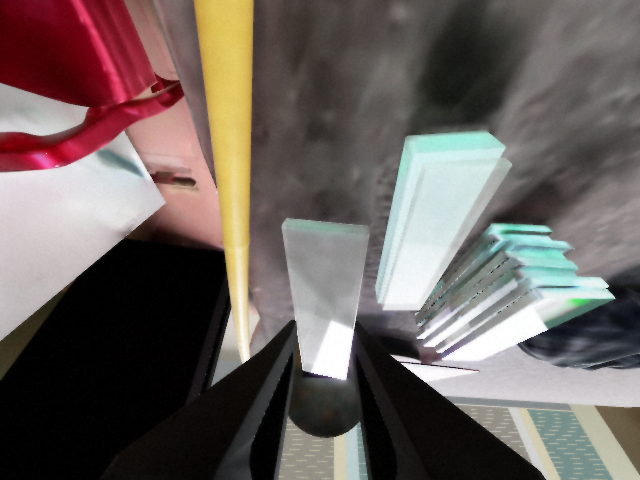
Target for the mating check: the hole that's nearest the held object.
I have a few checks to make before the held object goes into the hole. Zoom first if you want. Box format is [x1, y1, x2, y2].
[270, 270, 400, 400]
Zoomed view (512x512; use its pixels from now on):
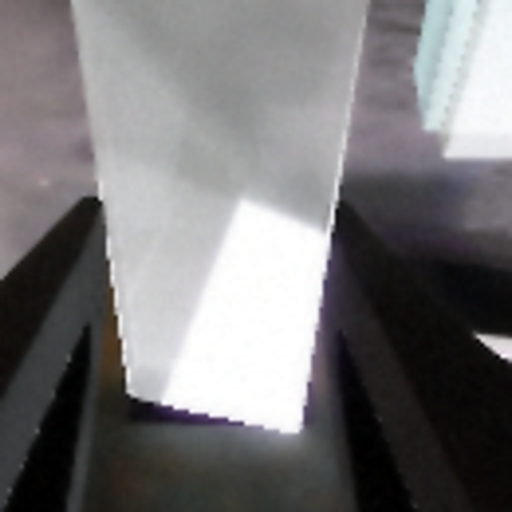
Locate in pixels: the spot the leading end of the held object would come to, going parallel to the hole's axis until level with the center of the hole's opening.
(216, 404)
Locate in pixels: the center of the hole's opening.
(215, 402)
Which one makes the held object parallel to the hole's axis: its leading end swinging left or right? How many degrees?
right, 5°
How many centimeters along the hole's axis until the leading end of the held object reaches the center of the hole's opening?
Unclear from nearly end-on: probably 0.00 to 0.70 cm. A look from the side would help.
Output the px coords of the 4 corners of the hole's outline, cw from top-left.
(131, 380), (302, 382), (304, 424), (128, 421)
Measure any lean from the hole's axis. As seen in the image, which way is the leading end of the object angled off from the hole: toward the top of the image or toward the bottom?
bottom
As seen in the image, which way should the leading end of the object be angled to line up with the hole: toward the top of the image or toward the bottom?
top
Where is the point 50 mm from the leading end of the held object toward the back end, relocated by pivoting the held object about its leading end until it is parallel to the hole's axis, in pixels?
(184, 322)
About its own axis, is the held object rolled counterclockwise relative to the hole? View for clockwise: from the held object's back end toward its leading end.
no
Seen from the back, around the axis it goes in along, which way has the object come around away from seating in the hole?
Clockwise
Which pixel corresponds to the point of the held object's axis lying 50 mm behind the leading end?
(215, 245)
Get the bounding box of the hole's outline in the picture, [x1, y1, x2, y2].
[128, 380, 304, 424]
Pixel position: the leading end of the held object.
(215, 400)
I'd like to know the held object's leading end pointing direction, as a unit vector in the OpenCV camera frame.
[0.01, 0.80, 0.60]
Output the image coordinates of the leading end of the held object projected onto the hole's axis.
(214, 398)
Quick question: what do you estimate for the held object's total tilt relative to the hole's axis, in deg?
12°
